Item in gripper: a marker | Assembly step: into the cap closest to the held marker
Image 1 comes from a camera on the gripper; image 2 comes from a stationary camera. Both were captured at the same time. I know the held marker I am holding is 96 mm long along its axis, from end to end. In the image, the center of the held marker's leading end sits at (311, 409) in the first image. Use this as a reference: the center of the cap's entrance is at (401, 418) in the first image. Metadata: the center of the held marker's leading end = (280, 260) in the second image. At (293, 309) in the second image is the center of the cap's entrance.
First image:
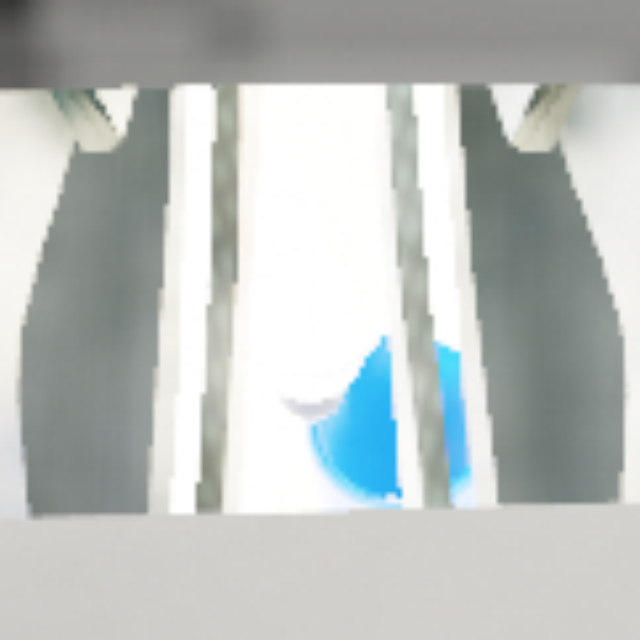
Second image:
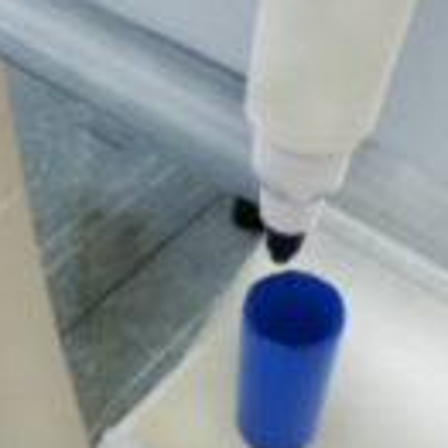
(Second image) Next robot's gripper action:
Tilt the marker's upper end 2° to the left and 3° further from the camera, pivoting on its lower end. Shift the marker 2.0 mm to the right and 4.4 mm nearer to the camera. Then slide it straight in.

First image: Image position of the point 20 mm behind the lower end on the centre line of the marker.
(307, 248)

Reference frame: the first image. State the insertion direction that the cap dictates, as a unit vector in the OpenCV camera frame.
[0.07, 0.53, 0.85]

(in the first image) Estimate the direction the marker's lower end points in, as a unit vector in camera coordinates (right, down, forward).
[0.02, 0.55, 0.84]

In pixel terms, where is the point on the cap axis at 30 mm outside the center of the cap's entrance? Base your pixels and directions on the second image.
(335, 62)

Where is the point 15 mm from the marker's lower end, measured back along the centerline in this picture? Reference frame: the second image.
(300, 155)

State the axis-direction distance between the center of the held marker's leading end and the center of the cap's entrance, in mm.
2.0

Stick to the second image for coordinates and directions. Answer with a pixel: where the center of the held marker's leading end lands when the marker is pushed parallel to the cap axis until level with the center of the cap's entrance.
(278, 273)

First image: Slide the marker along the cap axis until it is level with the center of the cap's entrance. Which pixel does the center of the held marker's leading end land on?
(313, 422)
